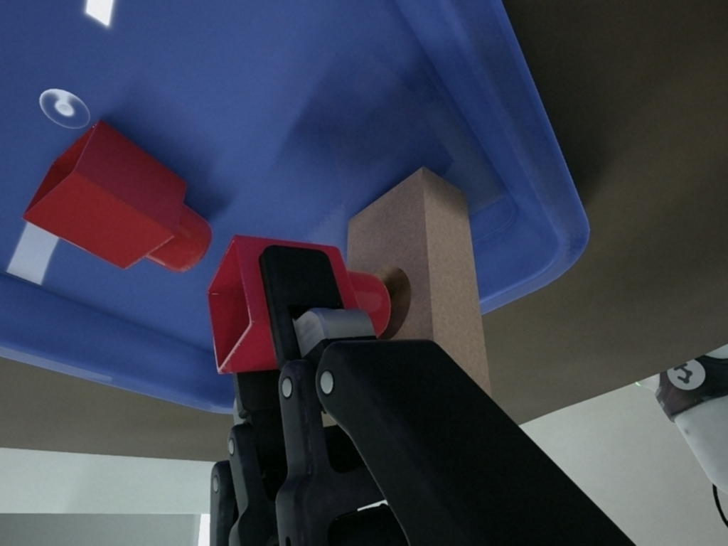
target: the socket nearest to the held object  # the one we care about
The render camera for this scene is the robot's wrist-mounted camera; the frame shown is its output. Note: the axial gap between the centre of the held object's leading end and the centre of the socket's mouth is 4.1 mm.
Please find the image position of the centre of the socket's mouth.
[382, 304]
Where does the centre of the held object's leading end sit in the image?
[373, 307]
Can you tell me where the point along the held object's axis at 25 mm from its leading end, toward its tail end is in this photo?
[317, 306]
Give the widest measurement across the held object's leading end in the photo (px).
61 px
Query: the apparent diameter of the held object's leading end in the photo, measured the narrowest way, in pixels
38 px
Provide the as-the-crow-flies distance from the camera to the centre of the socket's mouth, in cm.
16.2 cm
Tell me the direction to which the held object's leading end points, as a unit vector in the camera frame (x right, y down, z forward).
[0.80, 0.06, 0.60]
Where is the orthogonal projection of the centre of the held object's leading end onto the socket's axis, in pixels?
[374, 301]
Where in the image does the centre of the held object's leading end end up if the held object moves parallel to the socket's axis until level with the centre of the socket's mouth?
[381, 310]
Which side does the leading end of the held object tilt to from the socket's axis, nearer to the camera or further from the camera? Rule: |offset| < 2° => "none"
further
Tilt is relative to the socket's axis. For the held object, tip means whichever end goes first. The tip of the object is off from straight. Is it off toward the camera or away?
away
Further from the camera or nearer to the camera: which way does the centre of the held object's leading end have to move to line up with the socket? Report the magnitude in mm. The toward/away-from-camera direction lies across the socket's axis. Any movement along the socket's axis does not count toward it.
further, 1 mm
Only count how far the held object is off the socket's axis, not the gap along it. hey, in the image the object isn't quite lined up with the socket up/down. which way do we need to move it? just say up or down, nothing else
up
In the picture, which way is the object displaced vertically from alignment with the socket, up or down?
Down
